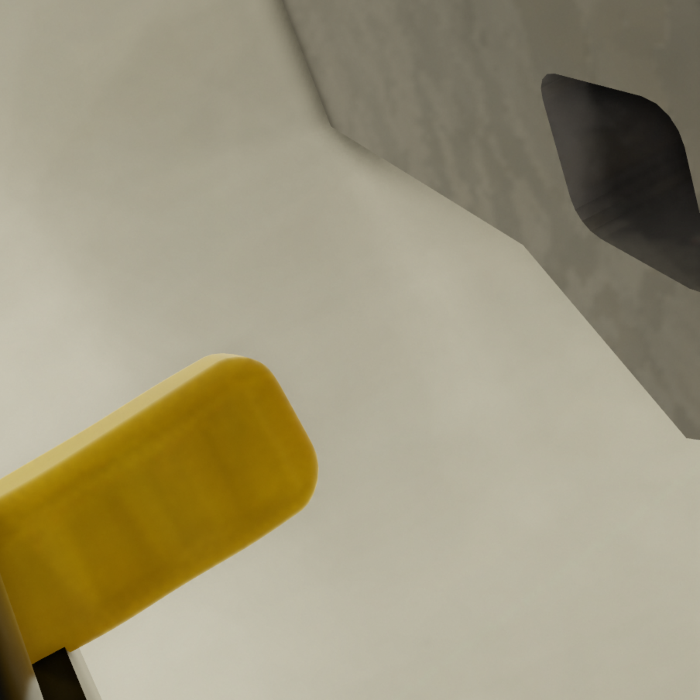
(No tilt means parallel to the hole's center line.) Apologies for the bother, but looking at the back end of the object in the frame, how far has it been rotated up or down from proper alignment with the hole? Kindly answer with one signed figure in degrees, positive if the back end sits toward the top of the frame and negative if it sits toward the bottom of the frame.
-3°
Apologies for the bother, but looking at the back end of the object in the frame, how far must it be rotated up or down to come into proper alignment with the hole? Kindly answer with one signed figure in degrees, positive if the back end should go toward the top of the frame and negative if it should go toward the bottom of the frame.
+3°
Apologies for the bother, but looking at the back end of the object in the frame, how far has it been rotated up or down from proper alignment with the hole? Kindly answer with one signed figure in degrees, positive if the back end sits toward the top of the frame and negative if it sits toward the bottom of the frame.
-3°
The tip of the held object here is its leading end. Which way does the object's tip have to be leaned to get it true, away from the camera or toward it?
Toward
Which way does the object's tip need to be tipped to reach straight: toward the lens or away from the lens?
Toward the lens, by 4°.
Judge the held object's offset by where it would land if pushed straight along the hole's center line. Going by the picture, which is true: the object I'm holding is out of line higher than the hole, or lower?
lower
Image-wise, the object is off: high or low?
Low
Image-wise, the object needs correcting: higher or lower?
Higher
